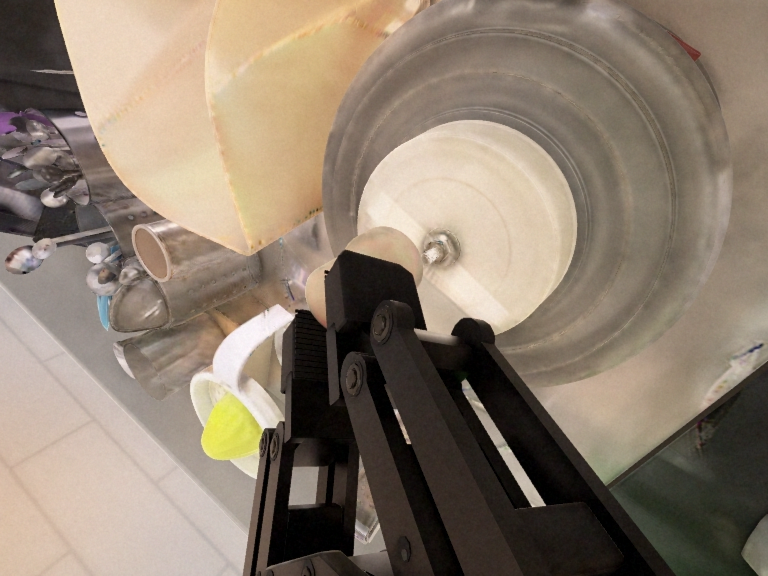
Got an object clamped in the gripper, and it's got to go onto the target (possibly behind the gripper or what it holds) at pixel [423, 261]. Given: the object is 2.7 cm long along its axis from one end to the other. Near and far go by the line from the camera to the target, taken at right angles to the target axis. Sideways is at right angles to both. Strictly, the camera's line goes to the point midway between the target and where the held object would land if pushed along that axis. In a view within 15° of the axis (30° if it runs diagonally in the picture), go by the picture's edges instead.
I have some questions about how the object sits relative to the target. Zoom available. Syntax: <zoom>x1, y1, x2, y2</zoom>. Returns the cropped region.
<zoom>290, 170, 440, 320</zoom>
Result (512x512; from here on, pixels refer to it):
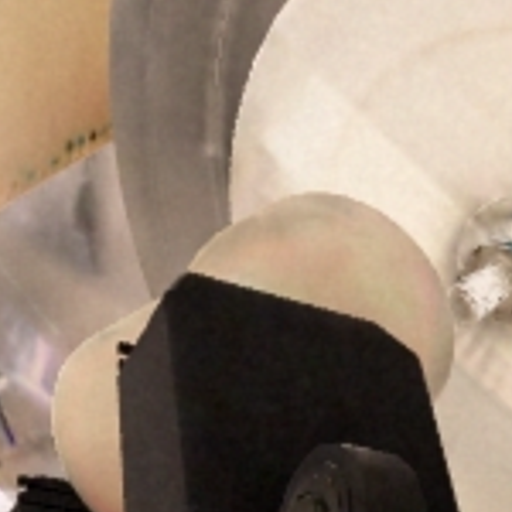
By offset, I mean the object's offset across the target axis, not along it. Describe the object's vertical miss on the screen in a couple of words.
Too far up
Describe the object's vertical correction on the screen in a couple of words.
Move it down
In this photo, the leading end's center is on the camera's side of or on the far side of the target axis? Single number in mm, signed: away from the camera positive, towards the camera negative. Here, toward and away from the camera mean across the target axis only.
-9
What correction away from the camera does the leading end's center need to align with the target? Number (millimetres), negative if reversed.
9
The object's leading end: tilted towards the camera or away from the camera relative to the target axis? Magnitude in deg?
Away, 1°
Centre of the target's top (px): [456, 311]
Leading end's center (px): [338, 317]
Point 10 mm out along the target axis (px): [411, 344]
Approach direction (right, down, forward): [0.53, -0.39, 0.76]
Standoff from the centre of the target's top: 29 mm
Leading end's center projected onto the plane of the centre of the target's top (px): [486, 220]
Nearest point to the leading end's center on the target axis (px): [309, 420]
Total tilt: 2°
